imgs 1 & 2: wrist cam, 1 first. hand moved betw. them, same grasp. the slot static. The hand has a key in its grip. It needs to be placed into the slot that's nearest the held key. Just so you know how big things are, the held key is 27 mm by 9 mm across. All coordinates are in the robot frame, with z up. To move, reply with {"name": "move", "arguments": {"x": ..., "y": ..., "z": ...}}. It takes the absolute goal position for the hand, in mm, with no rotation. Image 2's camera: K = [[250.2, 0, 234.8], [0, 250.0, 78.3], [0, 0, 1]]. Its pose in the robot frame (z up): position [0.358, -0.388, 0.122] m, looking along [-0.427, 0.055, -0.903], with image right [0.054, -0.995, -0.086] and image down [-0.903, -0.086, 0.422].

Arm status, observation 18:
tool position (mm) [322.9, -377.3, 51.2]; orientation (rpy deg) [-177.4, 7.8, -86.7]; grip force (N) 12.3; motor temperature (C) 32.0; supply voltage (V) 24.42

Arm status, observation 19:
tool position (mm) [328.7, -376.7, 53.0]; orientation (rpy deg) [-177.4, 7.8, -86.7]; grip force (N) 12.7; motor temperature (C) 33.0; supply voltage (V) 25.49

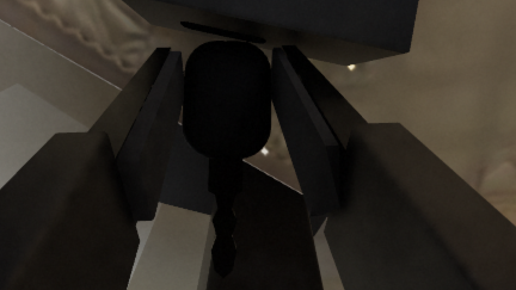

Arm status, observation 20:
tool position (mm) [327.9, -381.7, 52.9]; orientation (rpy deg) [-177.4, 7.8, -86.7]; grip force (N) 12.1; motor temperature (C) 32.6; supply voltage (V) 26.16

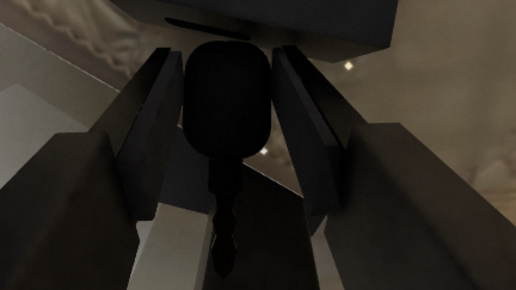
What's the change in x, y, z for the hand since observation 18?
[5.0, -4.4, 1.7]

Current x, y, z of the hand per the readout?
[327.9, -381.7, 52.9]
